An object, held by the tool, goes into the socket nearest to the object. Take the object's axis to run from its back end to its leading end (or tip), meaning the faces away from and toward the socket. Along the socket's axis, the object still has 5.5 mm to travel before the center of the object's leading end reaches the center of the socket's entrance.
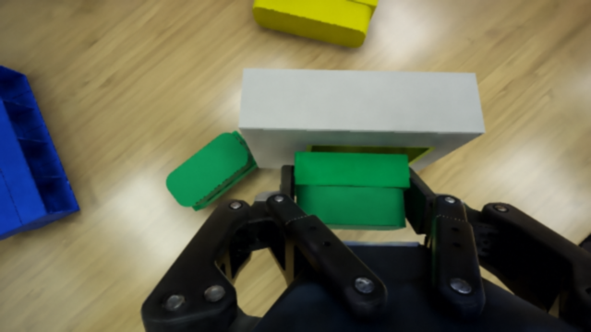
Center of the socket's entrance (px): [363, 156]
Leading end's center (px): [346, 161]
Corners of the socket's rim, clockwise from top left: [312, 145], [430, 147], [406, 164], [309, 162]
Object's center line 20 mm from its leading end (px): [347, 194]
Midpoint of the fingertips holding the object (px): [344, 178]
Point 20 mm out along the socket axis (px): [365, 187]
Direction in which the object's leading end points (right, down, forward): [0.03, -0.95, 0.31]
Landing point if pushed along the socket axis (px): [346, 153]
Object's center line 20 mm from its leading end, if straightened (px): [347, 194]

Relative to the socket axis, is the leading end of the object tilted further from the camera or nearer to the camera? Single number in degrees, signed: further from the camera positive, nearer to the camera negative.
2

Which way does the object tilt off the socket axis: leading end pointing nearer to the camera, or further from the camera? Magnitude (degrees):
Further, 2°

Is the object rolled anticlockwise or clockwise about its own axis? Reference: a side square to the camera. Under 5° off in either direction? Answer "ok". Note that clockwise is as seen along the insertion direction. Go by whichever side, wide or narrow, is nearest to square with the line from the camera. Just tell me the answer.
Clockwise

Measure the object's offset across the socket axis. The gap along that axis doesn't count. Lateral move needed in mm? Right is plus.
10.7 mm

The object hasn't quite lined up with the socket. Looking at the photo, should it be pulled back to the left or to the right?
It should be pulled back to the right.

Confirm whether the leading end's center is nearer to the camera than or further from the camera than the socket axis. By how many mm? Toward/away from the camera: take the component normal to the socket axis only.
Nearer, 7.5 mm

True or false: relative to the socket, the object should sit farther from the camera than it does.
True
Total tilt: 2°
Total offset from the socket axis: 13.1 mm
